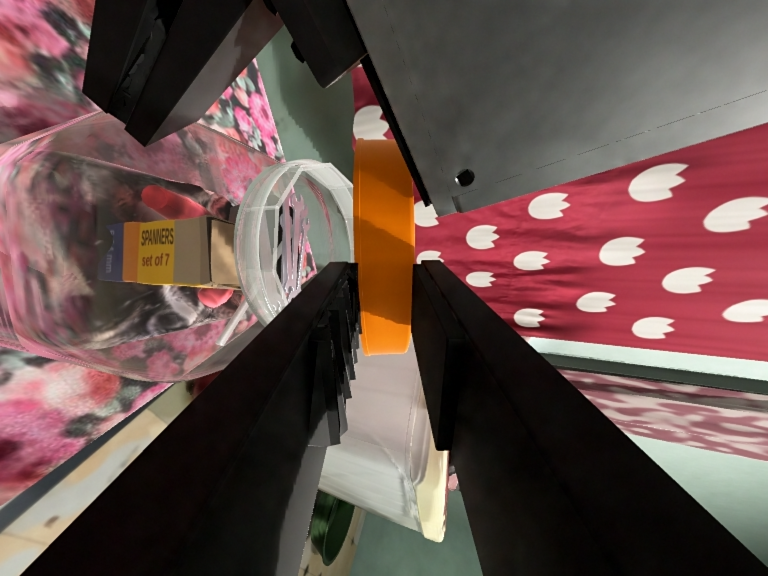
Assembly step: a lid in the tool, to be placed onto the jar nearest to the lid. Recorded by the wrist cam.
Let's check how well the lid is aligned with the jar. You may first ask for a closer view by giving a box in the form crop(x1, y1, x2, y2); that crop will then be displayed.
crop(120, 70, 450, 400)
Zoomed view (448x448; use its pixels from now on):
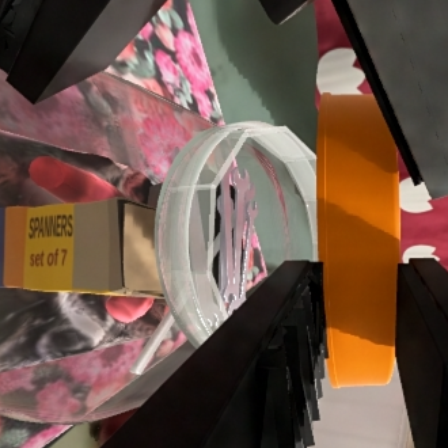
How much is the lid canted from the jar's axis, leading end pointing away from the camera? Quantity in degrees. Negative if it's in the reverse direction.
-20
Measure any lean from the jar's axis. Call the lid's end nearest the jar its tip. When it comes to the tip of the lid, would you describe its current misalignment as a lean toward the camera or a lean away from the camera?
Toward
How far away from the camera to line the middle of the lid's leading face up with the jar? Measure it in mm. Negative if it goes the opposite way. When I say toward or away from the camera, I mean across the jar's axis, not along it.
+2.3
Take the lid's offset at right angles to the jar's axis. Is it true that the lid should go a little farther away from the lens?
Yes
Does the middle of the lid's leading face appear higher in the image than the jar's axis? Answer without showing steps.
yes
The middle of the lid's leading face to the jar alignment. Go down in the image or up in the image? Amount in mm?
down, 1.1 mm
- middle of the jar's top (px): (296, 252)
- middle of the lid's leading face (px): (333, 250)
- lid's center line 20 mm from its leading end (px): (380, 249)
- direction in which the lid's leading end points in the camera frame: [-1.00, 0.02, -0.01]
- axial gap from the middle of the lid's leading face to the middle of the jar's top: 19.6 mm
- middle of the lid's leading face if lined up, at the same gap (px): (335, 253)
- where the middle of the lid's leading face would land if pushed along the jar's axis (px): (293, 250)
